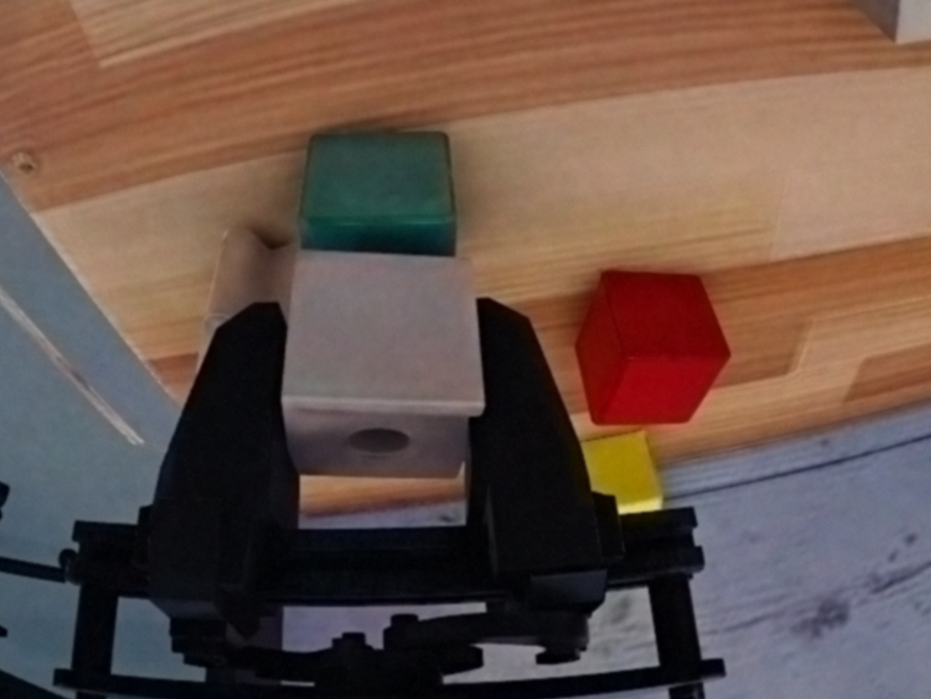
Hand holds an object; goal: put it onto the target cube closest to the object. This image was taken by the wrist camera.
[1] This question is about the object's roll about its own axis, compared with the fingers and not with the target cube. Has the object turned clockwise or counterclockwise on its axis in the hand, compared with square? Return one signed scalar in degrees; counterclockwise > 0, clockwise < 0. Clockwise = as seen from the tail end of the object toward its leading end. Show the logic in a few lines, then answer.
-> Across its leading end, its midline runs from (297, 298) to (460, 305)
Square in the fingers, that would run from (298, 304) to (461, 299)
So it's rolled about 7° clockwise
Final answer: -7
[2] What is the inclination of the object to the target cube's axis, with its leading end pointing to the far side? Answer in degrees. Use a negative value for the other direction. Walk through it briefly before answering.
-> Leading end at (379, 302)
20 mm back along its center line: (378, 397)
If it were straight, that would be at (379, 390)
The difference has a component of 7.5 px to the far side
At about 3.42 px/mm, that's 7.5 / 3.42 = 2.2 mm
Its tail end leans asin(2.2 / 20) = 6° that way, so its leading end points to the near side
Final answer: -6
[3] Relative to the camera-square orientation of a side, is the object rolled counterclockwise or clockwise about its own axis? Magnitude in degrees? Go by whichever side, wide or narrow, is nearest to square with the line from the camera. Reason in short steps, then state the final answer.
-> Across its leading end, its midline runs from (297, 298) to (460, 305)
Square to the camera, that would run from (298, 300) to (461, 303)
So it's rolled about 3° clockwise
Final answer: Clockwise, 3°
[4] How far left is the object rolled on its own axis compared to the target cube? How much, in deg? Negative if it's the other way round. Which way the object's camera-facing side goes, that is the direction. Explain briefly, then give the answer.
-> Across its leading end, its midline runs from (297, 298) to (460, 305)
Matched to the target cube, that would run from (298, 303) to (461, 300)
So it's rolled about 6° right
Final answer: -6
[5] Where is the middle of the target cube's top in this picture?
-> (379, 277)
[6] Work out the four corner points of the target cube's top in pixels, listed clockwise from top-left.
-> (295, 221), (457, 218), (451, 325), (313, 328)
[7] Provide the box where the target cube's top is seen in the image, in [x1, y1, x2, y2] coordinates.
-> [295, 218, 457, 328]
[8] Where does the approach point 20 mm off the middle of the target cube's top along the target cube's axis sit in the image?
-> (379, 360)
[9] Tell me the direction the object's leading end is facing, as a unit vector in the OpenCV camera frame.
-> [-0.05, -0.80, 0.60]
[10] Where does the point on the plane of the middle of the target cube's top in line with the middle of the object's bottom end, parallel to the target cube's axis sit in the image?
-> (380, 274)
